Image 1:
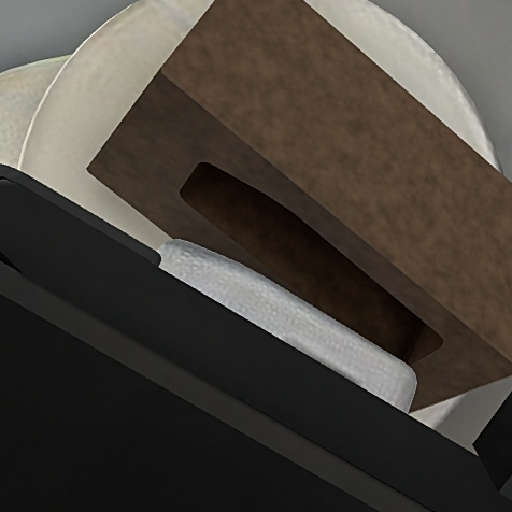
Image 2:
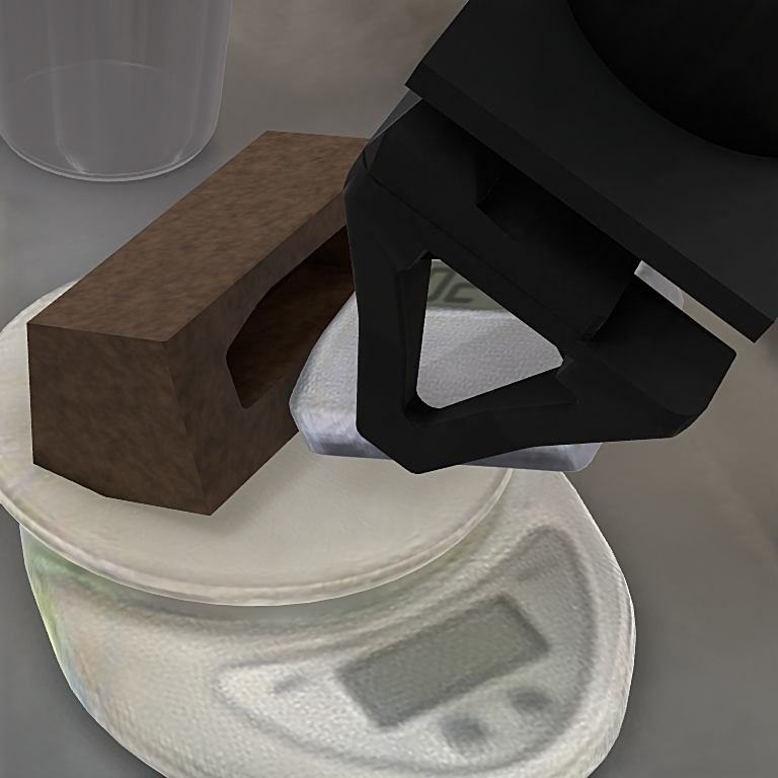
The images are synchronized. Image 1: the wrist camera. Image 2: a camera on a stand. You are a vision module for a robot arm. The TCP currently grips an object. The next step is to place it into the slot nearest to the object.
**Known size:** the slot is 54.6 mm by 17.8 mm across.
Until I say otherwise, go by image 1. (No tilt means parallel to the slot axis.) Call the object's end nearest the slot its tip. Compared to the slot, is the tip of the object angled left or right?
Left.

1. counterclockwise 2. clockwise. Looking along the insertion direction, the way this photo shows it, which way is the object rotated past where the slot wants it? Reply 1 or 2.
1

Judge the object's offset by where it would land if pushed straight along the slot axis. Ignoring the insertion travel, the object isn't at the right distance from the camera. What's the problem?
It's too far from the camera.
